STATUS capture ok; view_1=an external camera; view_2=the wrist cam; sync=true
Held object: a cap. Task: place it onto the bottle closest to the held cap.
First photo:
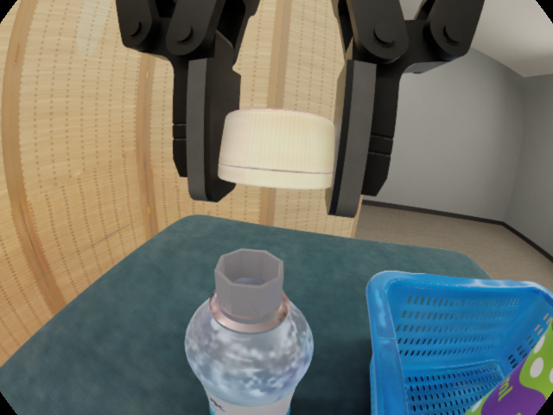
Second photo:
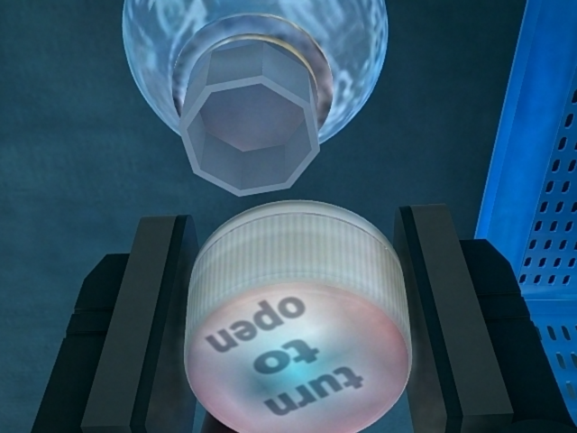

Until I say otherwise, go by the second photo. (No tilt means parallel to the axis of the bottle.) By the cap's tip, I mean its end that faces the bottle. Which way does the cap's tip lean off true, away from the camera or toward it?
Away

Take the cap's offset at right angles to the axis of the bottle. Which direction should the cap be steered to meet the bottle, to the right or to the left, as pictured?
It should be steered to the left.

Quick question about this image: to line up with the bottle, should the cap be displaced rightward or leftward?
It should be displaced leftward.

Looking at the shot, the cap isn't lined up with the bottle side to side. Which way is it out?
Right

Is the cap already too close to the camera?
No
